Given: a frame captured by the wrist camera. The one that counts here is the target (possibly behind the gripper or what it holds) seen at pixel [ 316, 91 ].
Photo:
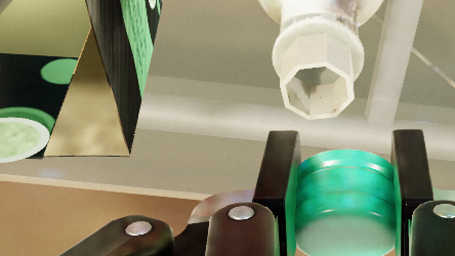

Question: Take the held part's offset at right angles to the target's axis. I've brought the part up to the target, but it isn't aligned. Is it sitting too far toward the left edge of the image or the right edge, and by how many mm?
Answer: The right edge, 7.4 mm

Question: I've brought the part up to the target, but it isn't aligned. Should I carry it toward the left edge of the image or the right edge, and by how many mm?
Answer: The left edge, 7.4 mm

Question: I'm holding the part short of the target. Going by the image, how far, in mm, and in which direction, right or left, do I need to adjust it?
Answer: 7.4 mm, left

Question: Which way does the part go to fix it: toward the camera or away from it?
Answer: Toward the camera, 2.9 mm.

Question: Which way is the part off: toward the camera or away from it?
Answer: Away from the camera, 2.9 mm.

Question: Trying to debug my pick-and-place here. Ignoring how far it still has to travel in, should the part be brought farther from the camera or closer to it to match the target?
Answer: Closer

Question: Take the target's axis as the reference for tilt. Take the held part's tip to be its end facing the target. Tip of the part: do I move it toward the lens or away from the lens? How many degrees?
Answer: Away from the lens, 10°
